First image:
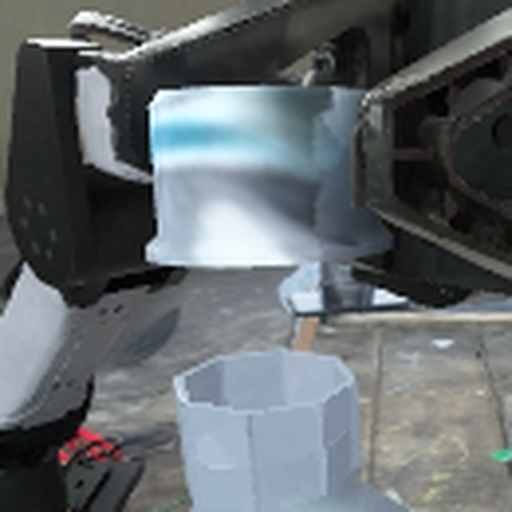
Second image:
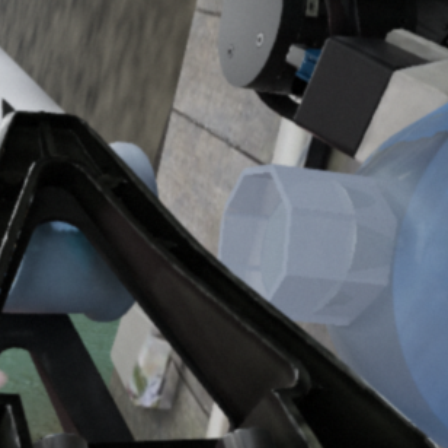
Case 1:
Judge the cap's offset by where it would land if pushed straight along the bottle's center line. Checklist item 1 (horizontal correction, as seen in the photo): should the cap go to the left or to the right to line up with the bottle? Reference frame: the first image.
Left

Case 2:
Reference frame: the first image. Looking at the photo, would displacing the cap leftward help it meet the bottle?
Yes

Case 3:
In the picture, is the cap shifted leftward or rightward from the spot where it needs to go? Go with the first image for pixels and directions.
It's shifted rightward.

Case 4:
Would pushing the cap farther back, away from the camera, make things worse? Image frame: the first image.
No

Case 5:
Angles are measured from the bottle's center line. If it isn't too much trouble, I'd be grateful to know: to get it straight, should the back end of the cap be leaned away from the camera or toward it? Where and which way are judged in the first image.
Toward

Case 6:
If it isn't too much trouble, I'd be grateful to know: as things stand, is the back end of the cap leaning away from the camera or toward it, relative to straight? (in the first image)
Away
